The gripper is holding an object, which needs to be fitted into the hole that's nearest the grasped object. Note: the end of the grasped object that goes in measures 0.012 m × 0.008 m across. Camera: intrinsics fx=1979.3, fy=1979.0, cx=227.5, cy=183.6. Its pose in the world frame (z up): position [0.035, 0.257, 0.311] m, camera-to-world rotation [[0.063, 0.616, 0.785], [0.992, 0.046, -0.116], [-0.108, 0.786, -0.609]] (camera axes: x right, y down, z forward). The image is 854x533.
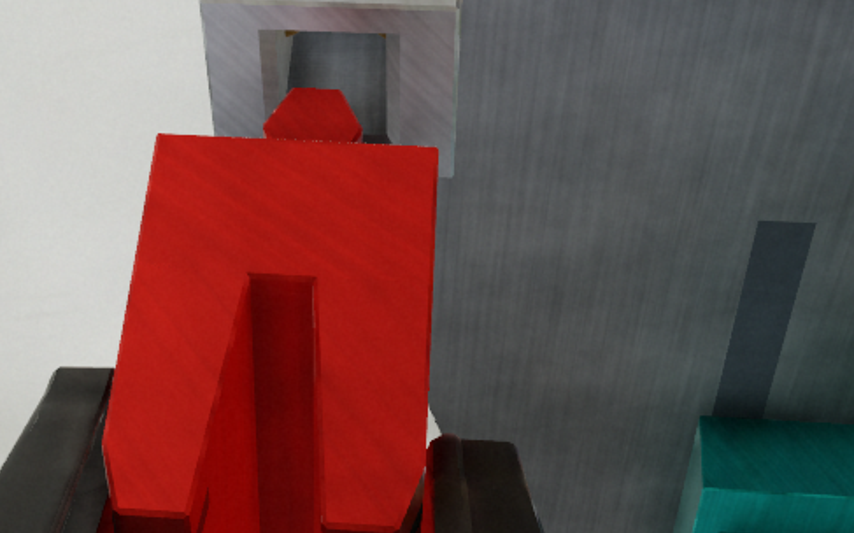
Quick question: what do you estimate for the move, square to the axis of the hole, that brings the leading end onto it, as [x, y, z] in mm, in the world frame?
[-2.3, 1.0, 0.0]
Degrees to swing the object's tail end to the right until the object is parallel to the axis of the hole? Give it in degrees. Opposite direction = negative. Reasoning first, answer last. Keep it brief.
Leading end at (316, 136)
30 mm back along its center line: (287, 425)
If it were straight, that would be at (284, 443)
The difference has a component of 1.5 px to the right
At about 13.37 px/mm, that's 1.5 / 13.37 = 0.1 mm
Its tail end leans asin(0.1 / 30) = 0° that way
=> 0
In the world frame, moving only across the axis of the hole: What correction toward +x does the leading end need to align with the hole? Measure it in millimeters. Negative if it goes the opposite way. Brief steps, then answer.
Move to the right ≈ 0.8 mm, along [0.09, 1.00, 0.00]
Move further from the camera ≈ -2.4 mm, along [1.00, -0.09, 0.00]
x: 0.8 × 0.09 + -2.4 × 1.0 = -2.3 mm
=> -2.3
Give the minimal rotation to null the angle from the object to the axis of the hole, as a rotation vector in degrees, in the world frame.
[1, 5, 0]
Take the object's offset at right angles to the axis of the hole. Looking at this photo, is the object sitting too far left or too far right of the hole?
It's sitting too far left.
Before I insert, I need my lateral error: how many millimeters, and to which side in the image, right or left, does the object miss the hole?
0.8 mm, left
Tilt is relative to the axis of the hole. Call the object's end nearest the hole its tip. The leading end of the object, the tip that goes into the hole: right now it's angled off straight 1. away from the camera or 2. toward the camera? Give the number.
1
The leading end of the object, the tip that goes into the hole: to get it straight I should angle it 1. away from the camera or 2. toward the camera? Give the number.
2
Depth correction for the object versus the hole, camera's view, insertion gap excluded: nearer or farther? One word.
nearer
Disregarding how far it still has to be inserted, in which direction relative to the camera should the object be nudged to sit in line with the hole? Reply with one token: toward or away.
toward
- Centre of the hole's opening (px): (331, 94)
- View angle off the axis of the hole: 50 degrees
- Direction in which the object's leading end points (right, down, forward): [0.10, -0.73, 0.67]
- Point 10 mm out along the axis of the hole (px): (321, 187)
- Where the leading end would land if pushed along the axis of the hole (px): (319, 111)
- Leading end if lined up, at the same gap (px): (328, 119)
